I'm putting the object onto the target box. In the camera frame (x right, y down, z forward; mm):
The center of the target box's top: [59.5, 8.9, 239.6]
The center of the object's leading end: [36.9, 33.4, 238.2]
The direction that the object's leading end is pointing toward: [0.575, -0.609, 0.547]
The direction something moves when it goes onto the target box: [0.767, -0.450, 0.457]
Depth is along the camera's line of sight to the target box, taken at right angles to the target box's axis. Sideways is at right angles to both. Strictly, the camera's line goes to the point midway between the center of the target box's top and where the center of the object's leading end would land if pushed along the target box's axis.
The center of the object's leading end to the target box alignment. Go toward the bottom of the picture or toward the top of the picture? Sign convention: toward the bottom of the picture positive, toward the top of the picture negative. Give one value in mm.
-7

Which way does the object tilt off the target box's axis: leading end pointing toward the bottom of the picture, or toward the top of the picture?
up

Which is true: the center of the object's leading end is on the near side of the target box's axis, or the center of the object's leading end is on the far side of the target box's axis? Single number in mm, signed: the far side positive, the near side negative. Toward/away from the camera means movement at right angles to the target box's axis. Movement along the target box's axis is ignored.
15

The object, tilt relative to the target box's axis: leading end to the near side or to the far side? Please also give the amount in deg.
4 degrees to the far side
